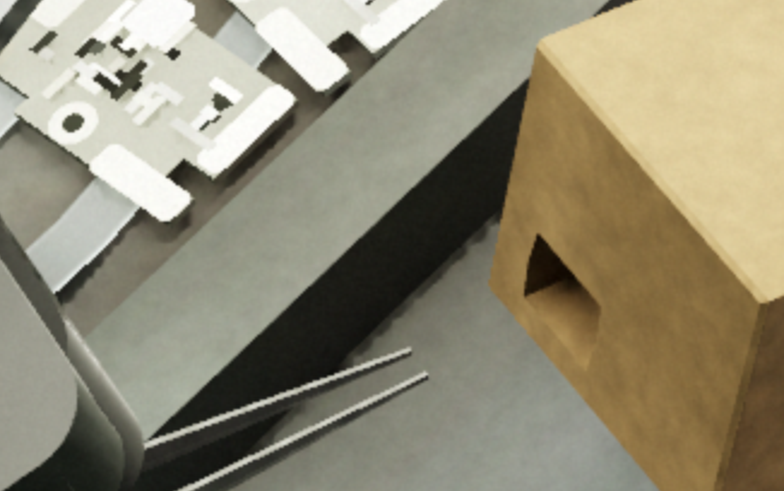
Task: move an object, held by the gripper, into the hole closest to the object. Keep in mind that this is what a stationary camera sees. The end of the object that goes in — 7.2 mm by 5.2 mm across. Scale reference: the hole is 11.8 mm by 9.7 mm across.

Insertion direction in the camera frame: [0.82, -0.33, 0.47]
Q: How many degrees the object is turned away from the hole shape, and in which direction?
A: 9° clockwise
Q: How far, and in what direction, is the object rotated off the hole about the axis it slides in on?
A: 9 degrees clockwise
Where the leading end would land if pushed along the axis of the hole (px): (562, 301)
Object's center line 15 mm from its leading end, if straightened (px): (289, 419)
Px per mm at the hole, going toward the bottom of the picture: 10.2
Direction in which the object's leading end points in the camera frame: [0.84, -0.37, 0.40]
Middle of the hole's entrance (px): (561, 301)
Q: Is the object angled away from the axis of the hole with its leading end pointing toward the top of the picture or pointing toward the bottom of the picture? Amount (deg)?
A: Up, 1°
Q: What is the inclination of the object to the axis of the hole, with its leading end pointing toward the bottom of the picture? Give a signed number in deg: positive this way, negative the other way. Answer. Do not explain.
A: -1
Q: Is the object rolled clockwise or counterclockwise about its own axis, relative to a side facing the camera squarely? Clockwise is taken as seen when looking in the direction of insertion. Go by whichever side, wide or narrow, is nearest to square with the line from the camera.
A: Counterclockwise
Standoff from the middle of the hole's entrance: 17.0 mm
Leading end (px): (419, 363)
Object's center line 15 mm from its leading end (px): (286, 423)
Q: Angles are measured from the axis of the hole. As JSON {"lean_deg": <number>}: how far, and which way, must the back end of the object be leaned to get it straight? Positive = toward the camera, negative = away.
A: {"lean_deg": 5}
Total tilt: 5°
